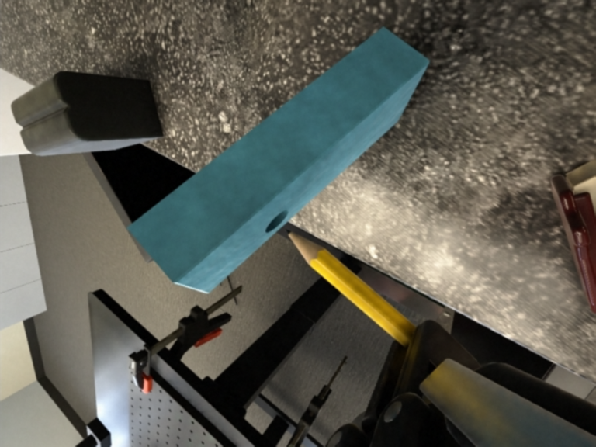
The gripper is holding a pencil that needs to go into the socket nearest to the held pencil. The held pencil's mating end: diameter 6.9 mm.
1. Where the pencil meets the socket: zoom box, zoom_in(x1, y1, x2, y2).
zoom_in(240, 160, 380, 300)
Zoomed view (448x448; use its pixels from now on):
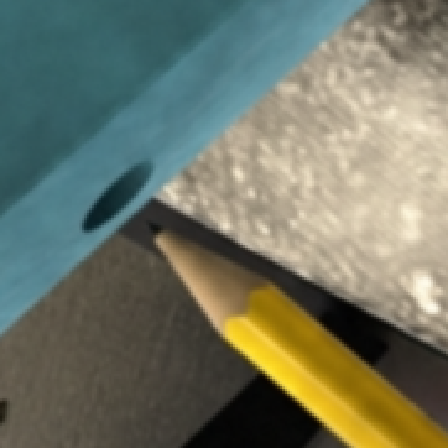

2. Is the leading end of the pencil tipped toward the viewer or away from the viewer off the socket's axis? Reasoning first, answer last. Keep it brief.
If it were straight, the pencil would be seen about 77° from end-on
It's seen about 84° from end-on
Its tail end leans 84 - 77 = 7° away from the viewer, so its leading end points toward the viewer
Answer: toward

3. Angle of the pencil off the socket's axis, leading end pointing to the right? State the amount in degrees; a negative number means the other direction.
-4

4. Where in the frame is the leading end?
[144, 220]

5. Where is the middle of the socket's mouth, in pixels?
[119, 196]

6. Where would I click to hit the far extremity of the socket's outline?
[127, 204]

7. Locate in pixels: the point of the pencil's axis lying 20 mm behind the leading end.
[286, 342]

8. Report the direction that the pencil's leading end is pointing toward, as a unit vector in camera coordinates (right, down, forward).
[-0.76, -0.65, 0.08]

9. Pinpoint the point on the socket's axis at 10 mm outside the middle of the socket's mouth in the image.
[181, 258]

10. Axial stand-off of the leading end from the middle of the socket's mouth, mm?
4.7 mm

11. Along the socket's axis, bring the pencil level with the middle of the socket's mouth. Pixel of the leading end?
[114, 191]

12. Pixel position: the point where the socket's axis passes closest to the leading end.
[147, 225]

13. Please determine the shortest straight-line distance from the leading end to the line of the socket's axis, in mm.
2.8 mm
